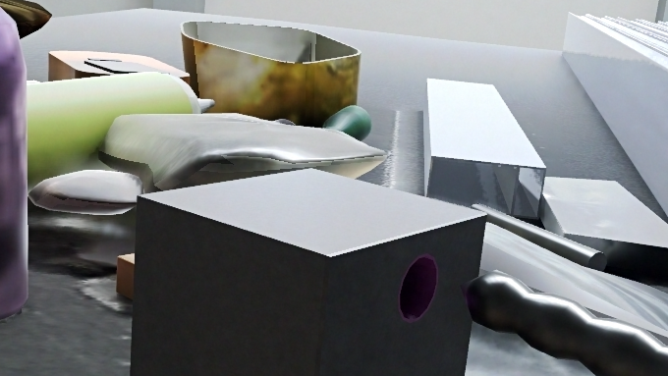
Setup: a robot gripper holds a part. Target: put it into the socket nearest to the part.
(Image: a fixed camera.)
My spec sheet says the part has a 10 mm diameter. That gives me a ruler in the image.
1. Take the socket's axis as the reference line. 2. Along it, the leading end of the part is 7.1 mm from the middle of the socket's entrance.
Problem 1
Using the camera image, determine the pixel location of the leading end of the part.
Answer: [459, 285]

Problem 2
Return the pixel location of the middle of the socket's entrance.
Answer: [418, 288]

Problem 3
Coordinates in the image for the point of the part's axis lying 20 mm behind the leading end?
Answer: [556, 326]

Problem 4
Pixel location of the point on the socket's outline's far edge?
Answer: [434, 293]

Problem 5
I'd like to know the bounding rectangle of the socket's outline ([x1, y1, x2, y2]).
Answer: [399, 256, 436, 320]

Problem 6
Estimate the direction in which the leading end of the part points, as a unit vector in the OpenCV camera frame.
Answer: [-0.72, -0.31, 0.62]

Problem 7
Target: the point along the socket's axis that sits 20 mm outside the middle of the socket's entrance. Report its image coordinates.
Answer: [516, 319]

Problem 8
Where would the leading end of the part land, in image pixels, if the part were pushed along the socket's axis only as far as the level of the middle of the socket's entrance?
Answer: [426, 275]

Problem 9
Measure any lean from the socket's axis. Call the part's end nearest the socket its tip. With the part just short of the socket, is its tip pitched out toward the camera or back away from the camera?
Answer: Back away from the camera

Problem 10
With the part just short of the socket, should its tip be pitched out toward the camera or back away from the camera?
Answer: Out toward the camera

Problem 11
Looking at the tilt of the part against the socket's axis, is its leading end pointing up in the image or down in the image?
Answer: Up

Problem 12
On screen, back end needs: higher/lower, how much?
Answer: Higher, 5°

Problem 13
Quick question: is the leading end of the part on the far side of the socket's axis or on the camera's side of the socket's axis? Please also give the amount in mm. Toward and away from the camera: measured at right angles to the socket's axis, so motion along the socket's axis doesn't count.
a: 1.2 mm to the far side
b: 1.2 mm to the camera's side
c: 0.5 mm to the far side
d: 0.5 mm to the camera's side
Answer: a

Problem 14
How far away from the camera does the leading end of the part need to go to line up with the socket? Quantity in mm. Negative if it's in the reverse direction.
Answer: -1.2
